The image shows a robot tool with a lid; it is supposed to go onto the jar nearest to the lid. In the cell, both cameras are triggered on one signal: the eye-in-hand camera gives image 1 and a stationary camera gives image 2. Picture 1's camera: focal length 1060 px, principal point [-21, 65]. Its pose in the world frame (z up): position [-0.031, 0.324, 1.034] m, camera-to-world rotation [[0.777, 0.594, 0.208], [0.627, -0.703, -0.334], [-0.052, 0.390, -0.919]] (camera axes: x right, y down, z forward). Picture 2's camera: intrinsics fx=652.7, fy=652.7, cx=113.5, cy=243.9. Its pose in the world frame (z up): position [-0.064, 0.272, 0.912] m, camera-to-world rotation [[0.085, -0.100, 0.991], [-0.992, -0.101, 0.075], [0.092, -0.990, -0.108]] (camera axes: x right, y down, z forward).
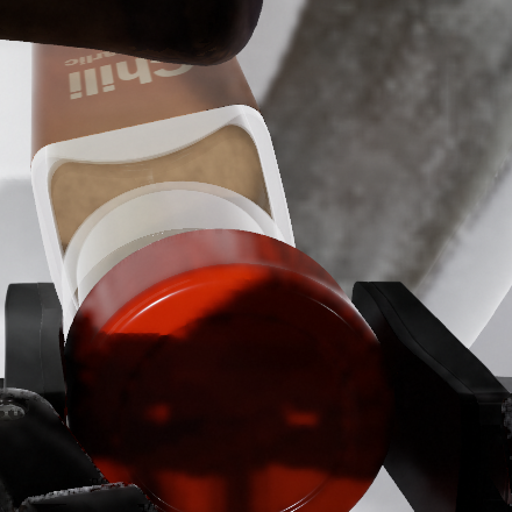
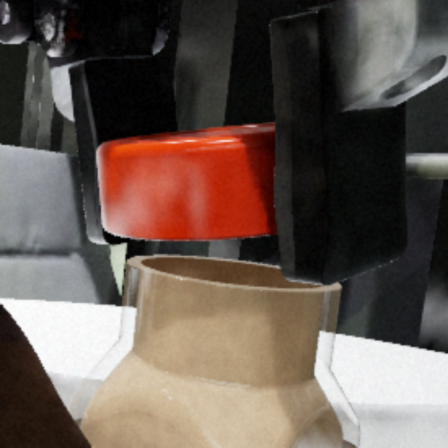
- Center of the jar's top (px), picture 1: [186, 332]
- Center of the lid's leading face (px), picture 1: [211, 368]
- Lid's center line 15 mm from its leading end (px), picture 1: [234, 421]
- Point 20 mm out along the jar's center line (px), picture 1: [205, 422]
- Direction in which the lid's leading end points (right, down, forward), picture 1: [0.02, -0.19, 0.98]
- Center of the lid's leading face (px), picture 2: [224, 216]
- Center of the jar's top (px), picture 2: [230, 270]
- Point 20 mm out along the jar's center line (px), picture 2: [243, 159]
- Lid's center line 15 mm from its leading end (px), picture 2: [218, 132]
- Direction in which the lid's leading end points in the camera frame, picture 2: [0.10, 0.98, 0.19]
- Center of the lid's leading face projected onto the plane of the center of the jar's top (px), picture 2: [218, 267]
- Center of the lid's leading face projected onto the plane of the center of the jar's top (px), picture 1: [202, 328]
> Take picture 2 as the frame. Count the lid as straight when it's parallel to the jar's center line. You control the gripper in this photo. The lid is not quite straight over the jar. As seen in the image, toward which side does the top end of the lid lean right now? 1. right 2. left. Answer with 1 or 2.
2
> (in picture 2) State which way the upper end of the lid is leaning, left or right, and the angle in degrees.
Left, 9.9 degrees
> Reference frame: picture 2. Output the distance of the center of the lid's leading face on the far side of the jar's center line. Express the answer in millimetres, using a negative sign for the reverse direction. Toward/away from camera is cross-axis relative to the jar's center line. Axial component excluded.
1.1
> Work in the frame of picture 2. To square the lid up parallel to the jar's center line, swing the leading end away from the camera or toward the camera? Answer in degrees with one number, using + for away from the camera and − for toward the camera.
-6.9
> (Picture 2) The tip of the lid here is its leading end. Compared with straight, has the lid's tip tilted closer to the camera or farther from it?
Farther from the camera.
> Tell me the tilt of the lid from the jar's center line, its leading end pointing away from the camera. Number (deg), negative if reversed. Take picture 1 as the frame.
11.0
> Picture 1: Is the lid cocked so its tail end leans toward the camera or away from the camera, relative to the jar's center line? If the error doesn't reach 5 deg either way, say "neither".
Toward
